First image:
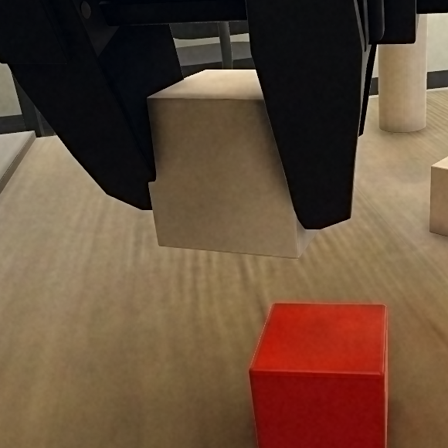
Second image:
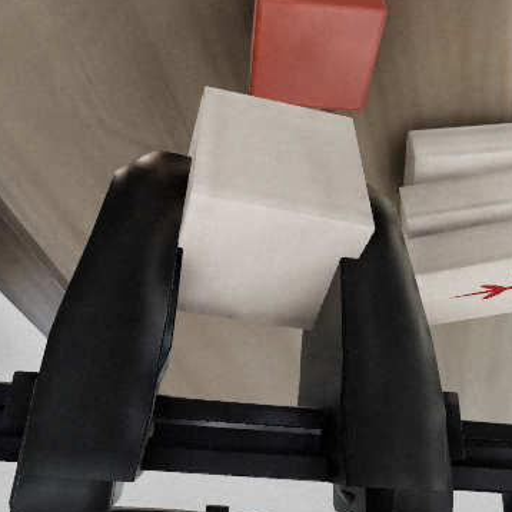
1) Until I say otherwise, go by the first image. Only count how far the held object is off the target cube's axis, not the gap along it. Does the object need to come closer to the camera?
No.

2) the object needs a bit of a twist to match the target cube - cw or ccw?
ccw

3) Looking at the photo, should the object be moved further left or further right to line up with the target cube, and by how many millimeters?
Further right, 13 mm

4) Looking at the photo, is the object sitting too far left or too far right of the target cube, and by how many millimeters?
Too far left, 13 mm

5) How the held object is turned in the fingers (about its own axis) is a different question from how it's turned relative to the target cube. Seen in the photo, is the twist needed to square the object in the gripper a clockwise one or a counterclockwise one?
It's a counterclockwise twist.

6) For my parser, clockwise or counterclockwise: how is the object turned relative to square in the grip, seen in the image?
clockwise
